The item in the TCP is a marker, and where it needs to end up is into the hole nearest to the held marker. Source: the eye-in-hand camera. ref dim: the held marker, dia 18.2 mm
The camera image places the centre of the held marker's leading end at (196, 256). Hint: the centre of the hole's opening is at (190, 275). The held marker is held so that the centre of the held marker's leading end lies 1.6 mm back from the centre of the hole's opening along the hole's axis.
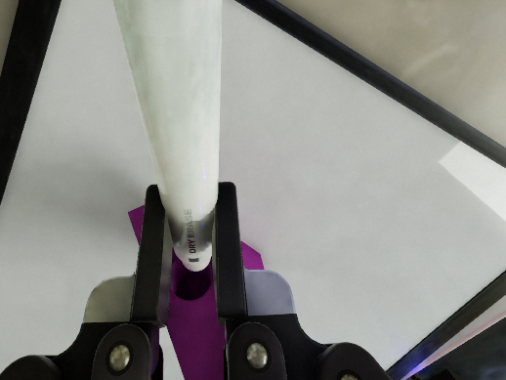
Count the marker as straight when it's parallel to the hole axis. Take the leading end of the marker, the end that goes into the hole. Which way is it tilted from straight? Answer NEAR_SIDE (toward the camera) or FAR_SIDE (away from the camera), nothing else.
NEAR_SIDE
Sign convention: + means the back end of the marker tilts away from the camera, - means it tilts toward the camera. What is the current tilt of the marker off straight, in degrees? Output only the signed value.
+2
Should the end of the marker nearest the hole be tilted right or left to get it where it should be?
right
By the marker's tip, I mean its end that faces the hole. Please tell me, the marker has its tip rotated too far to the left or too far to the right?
Too far to the left.
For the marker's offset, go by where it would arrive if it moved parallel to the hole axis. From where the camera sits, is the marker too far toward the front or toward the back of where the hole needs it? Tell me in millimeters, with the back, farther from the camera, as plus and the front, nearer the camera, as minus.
+6.4 mm
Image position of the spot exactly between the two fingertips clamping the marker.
(191, 197)
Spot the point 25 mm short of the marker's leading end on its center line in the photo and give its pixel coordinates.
(193, 230)
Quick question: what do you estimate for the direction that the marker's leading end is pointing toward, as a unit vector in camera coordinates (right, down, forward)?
[0.01, 0.71, 0.70]
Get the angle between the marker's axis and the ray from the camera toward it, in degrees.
22 degrees
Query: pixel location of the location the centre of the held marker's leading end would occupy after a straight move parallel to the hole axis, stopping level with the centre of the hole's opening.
(196, 257)
